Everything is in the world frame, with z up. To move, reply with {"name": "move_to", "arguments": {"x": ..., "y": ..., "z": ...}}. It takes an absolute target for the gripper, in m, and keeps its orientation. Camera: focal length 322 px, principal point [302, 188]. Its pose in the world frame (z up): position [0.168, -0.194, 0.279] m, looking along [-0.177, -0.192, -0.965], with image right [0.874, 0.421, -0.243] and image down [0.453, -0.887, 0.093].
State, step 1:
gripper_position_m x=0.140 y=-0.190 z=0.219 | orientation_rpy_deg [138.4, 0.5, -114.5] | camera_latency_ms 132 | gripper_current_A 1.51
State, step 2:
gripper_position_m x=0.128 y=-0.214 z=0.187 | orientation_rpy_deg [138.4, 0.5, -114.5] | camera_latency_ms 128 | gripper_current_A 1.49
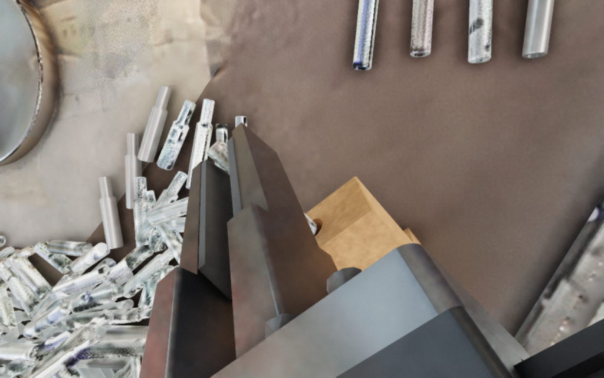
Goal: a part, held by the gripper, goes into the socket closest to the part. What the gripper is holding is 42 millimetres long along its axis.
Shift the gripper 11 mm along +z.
{"name": "move_to", "arguments": {"x": 0.128, "y": -0.214, "z": 0.198}}
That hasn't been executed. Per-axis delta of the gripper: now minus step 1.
x=-0.012 y=-0.024 z=-0.032
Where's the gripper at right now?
x=0.128 y=-0.214 z=0.187
